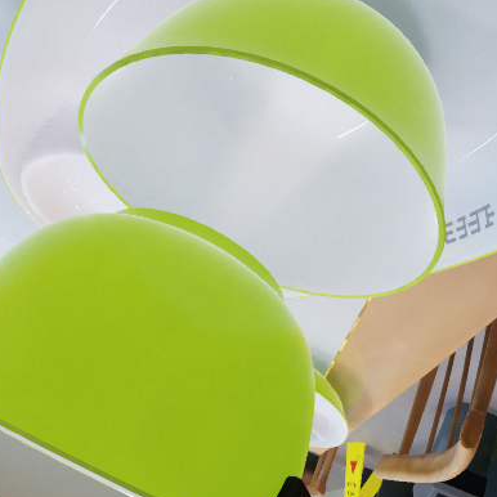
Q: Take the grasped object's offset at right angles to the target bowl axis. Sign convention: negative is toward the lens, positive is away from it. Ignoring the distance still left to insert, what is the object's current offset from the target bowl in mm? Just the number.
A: 13

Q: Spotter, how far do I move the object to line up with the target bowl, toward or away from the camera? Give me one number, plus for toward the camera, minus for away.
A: +13 mm

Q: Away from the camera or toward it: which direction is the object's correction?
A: Toward the camera.

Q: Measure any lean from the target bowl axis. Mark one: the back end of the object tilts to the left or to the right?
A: left

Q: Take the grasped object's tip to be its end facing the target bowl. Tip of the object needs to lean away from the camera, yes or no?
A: No

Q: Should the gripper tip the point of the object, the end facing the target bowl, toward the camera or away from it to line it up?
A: Toward the camera

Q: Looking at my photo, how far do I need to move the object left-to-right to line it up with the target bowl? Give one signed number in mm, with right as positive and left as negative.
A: +6 mm

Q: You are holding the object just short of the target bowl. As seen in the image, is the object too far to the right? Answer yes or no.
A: No
